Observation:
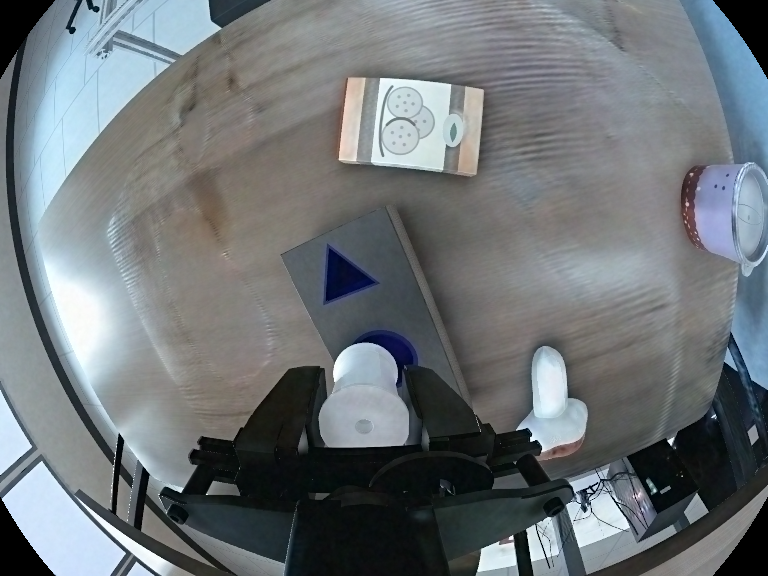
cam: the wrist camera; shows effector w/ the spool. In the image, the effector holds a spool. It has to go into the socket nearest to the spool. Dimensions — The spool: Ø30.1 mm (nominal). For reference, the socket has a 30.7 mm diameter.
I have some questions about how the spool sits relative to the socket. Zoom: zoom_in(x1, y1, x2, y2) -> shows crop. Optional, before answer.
zoom_in(230, 260, 460, 490)
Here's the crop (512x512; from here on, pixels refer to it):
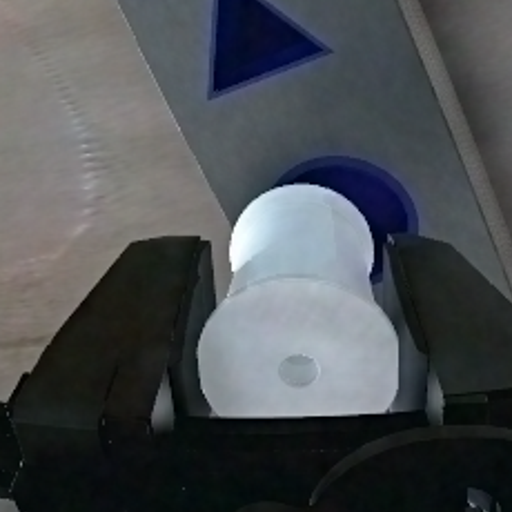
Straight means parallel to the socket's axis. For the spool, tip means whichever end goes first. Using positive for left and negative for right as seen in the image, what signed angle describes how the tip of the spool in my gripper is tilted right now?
7°
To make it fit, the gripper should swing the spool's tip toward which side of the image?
Right
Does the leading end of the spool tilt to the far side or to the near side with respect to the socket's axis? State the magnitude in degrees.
Far side, 14°
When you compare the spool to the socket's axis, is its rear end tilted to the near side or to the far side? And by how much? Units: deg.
Near side, 14°
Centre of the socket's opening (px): (340, 226)
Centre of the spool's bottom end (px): (301, 251)
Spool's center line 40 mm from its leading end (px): (299, 342)
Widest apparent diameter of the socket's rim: 135 px
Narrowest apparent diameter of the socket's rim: 114 px
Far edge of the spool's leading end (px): (286, 312)
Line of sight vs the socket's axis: 32°
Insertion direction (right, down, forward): [0.13, -0.29, 0.95]
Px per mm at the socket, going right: 4.4
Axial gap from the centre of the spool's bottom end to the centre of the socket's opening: 11.9 mm
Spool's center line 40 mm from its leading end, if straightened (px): (258, 380)
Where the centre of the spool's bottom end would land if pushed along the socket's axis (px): (311, 223)
